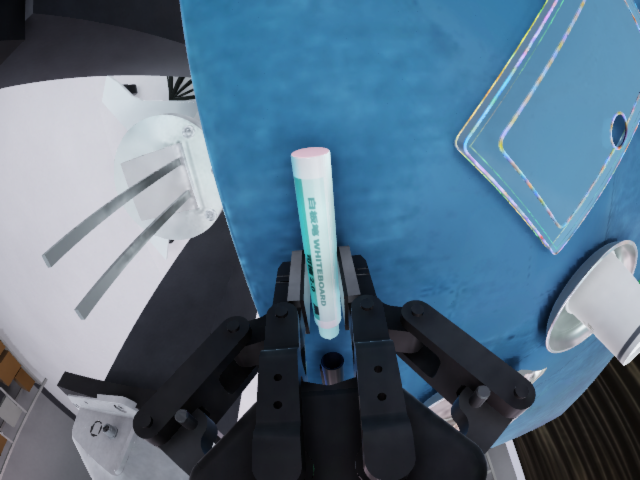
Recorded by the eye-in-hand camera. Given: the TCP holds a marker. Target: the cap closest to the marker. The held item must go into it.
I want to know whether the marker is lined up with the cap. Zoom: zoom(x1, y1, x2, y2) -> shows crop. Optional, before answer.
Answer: zoom(250, 240, 380, 370)
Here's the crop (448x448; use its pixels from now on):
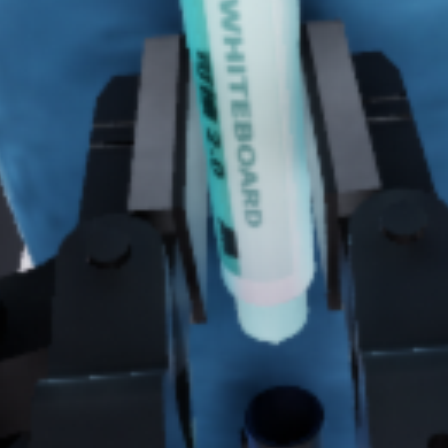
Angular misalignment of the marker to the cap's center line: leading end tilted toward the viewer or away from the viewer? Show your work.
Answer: If it were straight, the marker would be seen about 40° from end-on
It's seen about 37° from end-on
Its tail end leans 40 - 37 = 3° toward the viewer, so its leading end points away from the viewer
So: away
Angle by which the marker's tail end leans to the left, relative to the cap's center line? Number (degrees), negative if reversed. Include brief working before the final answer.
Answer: Leading end at [275, 339]
50 mm back along its center line: [254, 143]
If it were straight, that would be at [252, 131]
The difference has a component of 0.3 px to the right
At about 6.51 px/mm, that's 0.3 / 6.51 = 0.0 mm
Its tail end leans asin(0.0 / 50) = 0° that way
So: 0
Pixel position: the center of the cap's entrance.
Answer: [284, 415]
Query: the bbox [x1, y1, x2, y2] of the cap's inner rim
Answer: [250, 389, 318, 443]
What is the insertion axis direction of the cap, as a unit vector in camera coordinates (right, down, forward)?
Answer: [0.09, 0.86, 0.49]
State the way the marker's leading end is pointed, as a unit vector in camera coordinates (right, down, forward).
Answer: [0.09, 0.83, 0.54]
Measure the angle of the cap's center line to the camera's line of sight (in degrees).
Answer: 36 deg
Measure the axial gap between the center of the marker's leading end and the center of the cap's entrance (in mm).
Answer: 23.1 mm
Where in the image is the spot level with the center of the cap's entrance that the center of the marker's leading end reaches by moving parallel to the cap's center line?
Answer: [283, 409]
